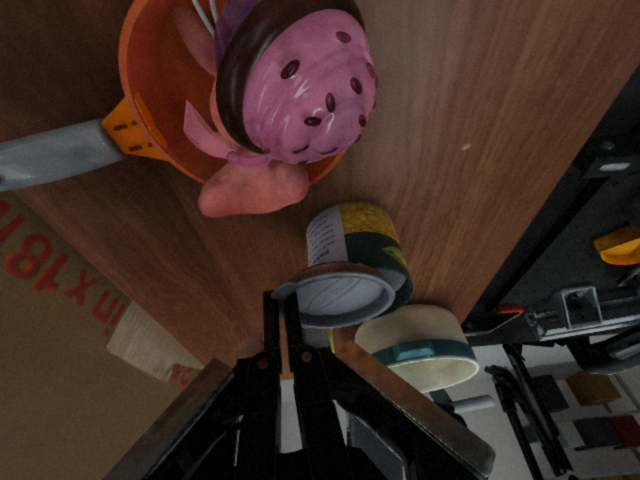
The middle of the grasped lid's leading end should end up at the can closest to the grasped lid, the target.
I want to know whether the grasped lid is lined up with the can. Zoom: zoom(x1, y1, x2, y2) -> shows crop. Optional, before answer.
zoom(170, 130, 490, 450)
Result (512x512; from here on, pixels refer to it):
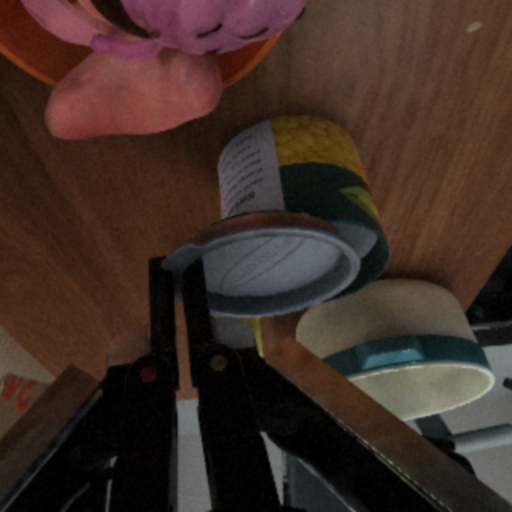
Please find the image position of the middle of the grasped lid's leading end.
(261, 257)
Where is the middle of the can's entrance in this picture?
(307, 268)
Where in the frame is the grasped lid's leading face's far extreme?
(270, 293)
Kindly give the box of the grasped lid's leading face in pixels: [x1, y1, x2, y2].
[176, 207, 345, 294]
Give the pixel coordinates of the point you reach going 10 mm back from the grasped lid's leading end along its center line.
(264, 282)
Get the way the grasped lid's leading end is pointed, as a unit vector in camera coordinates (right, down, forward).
[-0.08, -0.76, 0.64]
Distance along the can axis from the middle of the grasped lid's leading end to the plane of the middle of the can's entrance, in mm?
3.1 mm
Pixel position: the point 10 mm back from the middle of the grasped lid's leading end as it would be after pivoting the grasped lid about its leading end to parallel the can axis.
(264, 282)
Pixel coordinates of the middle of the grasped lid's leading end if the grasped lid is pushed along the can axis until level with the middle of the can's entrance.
(260, 249)
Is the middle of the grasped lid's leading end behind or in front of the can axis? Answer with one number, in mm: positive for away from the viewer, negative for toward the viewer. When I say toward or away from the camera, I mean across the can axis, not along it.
-18.3
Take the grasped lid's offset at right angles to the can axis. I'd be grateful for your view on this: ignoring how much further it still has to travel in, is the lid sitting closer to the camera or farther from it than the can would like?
closer
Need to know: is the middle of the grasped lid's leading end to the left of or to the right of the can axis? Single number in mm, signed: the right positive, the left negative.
-16.2
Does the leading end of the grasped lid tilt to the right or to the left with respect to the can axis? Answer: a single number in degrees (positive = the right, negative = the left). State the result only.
0
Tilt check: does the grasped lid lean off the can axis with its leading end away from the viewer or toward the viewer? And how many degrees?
toward, 2°
